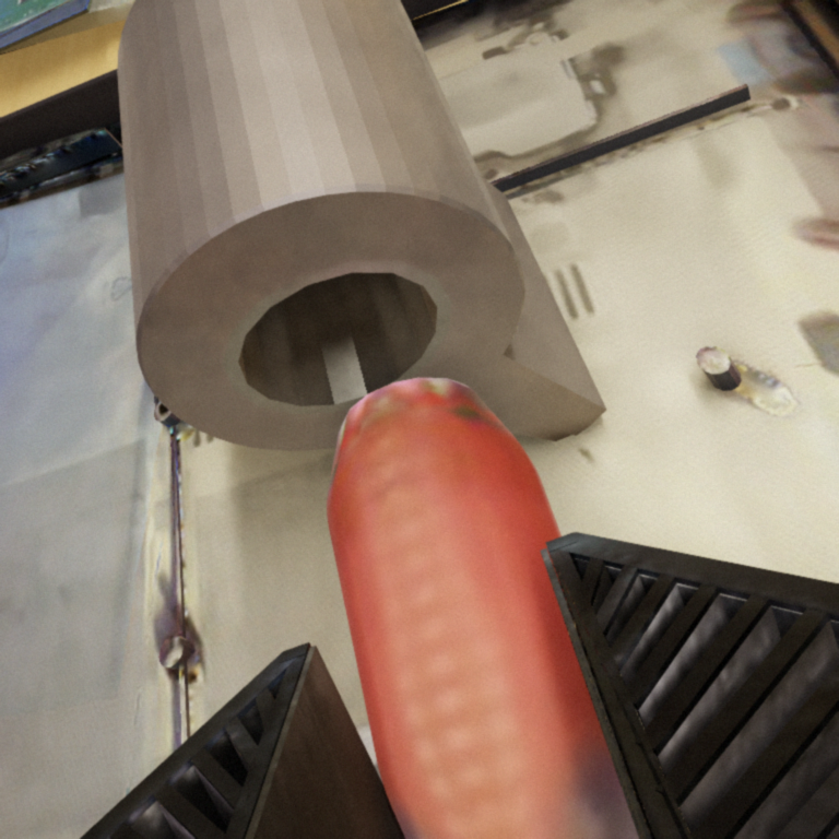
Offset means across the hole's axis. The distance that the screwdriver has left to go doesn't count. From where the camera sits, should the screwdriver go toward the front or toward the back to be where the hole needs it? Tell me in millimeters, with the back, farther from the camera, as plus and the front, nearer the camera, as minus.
+0.7 mm

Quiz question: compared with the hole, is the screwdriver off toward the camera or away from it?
Toward it

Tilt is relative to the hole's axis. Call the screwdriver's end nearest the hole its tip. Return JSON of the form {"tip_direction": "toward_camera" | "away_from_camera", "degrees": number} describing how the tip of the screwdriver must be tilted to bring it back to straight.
{"tip_direction": "away_from_camera", "degrees": 4.3}

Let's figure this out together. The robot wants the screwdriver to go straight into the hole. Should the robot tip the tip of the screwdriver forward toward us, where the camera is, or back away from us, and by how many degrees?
Back away from us, 4.3 degrees.

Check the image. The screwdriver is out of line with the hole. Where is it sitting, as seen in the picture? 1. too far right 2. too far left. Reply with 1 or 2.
1
